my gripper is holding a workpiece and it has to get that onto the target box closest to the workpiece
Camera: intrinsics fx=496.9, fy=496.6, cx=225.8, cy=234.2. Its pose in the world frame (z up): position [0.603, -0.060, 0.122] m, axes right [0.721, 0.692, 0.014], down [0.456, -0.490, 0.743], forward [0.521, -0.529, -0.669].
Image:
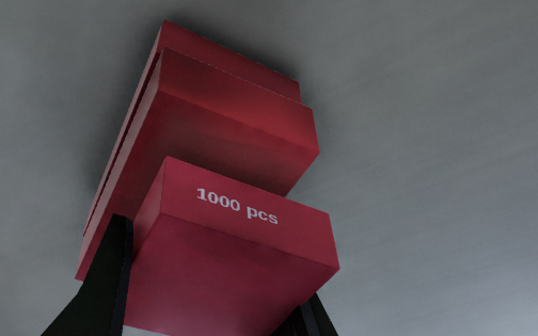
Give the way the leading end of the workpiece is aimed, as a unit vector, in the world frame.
[0.01, 0.00, -1.00]
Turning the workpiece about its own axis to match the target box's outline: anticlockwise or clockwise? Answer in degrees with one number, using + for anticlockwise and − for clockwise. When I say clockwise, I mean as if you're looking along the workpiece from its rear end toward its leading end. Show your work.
Across its leading end, its midline runs from (135, 216) to (284, 262)
Matched to the target box, that would run from (135, 216) to (284, 263)
So it's rolled about 0°
Final answer: 0
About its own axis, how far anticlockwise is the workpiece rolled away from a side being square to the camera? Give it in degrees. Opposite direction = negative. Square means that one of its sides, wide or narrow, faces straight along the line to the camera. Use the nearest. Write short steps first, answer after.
Across its leading end, its midline runs from (135, 216) to (284, 262)
Square to the camera, that would run from (131, 240) to (295, 241)
So it's rolled about 25° clockwise
Final answer: -25
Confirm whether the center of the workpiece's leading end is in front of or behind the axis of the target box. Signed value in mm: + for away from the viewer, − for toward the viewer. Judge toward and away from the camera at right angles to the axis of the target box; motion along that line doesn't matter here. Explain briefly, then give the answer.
Leading end at (213, 240), target box at (181, 225)
Gap along the axis ≈ 8.8 mm
Pushed straight on, it lands at (214, 215)
Its miss has a component of 11.3 px toward the viewer
Scale that way ≈ 2.68 px/mm
Offset = 11.3 / 2.68 = 4.2 mm
Final answer: -4.2
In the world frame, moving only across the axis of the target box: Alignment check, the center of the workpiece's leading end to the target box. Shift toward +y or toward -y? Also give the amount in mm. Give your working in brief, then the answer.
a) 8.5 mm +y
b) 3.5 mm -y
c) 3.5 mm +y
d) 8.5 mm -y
Move to the right ≈ -8.3 mm, along [0.77, 0.64, 0.00]
Move away from the viewer ≈ 4.2 mm, along [0.64, -0.77, 0.00]
y: -8.3 × 0.64 + 4.2 × -0.77 = -8.5 mm
Final answer: d
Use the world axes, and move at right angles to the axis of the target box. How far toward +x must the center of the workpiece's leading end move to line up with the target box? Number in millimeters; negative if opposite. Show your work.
Move to the right ≈ -8.3 mm, along [0.77, 0.64, 0.00]
Move away from the viewer ≈ 4.2 mm, along [0.64, -0.77, 0.00]
x: -8.3 × 0.77 + 4.2 × 0.64 = -3.7 mm
Final answer: -3.7
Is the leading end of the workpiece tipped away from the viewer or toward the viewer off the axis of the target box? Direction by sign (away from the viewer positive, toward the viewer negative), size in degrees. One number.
0
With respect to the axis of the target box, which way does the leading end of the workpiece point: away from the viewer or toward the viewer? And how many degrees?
0°
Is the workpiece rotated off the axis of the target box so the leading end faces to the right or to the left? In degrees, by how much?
0°
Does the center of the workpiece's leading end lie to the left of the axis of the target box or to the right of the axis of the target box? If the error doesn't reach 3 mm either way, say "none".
Right
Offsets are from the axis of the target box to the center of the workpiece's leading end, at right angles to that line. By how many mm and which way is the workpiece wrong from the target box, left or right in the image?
8.3 mm right
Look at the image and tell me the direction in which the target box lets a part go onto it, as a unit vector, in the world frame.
[0.00, 0.00, -1.00]
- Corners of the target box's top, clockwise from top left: (158, 86), (321, 153), (195, 311), (73, 280)
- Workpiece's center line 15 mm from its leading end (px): (213, 291)
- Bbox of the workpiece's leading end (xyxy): [110, 153, 329, 303]
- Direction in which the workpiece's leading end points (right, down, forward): [-0.01, -0.74, 0.67]
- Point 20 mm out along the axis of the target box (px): (177, 287)
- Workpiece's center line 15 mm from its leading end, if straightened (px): (213, 291)
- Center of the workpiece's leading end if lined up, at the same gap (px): (179, 250)
